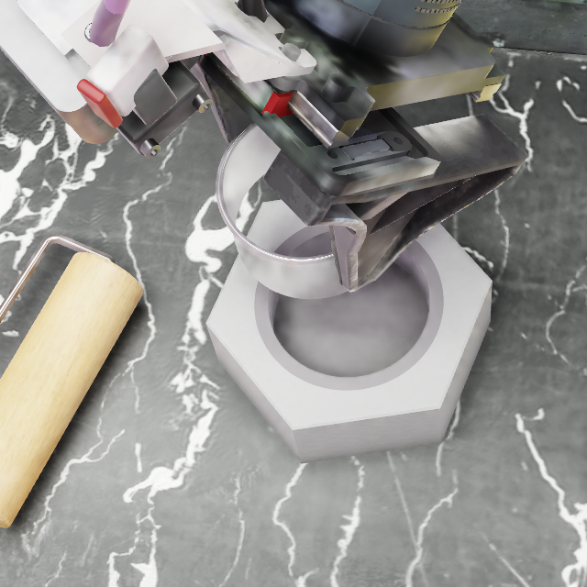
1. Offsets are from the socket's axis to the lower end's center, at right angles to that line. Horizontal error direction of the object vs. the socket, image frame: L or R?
L

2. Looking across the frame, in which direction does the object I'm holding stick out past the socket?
To the left.

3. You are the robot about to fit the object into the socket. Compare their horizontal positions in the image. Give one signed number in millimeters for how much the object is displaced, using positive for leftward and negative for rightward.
+8.2 mm

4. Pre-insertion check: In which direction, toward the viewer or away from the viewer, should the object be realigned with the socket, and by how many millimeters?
Toward the viewer, 19.5 mm
